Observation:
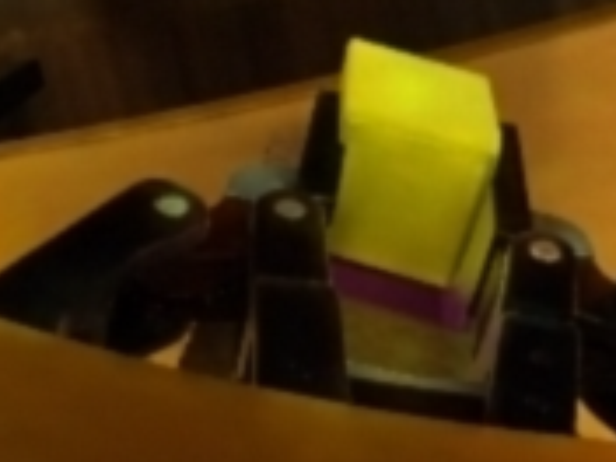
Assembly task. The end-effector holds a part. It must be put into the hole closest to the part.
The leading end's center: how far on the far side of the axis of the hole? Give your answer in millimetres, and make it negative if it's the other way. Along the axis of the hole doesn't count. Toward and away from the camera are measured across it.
3.6

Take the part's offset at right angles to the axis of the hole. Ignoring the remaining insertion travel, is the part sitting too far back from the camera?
Yes.

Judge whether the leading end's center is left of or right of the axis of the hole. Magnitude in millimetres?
left, 3.6 mm

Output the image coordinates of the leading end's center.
(383, 226)

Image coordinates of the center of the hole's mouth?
(391, 259)

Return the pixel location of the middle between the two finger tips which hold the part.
(407, 143)

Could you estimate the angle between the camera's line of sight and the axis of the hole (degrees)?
47.7°

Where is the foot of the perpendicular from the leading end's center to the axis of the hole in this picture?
(397, 241)

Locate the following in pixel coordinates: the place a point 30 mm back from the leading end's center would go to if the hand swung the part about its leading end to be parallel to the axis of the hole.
(415, 112)
